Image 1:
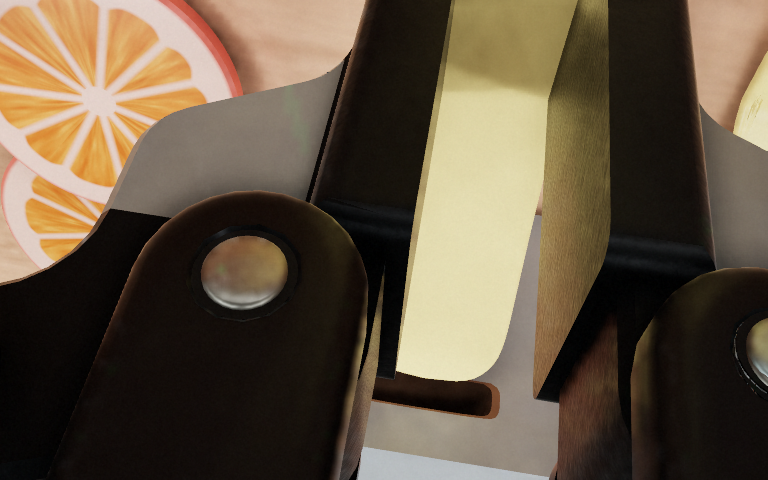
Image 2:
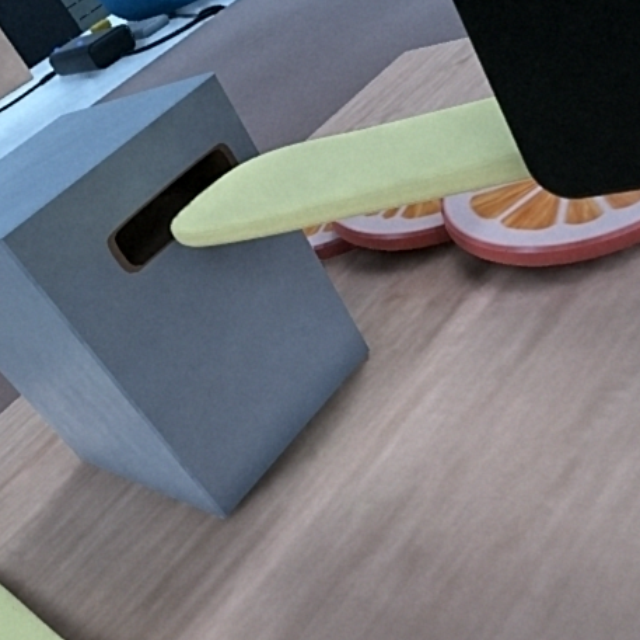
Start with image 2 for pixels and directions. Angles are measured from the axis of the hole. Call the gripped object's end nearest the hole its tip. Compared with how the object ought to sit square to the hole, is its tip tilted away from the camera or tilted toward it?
Away from the camera

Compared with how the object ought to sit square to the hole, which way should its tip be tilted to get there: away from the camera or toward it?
Toward it

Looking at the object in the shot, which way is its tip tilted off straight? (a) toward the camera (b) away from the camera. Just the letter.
b

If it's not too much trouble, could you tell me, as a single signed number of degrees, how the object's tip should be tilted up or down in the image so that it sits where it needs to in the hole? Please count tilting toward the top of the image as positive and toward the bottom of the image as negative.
+5°

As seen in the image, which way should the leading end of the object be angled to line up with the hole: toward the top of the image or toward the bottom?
top

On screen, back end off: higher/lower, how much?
Higher, 5°
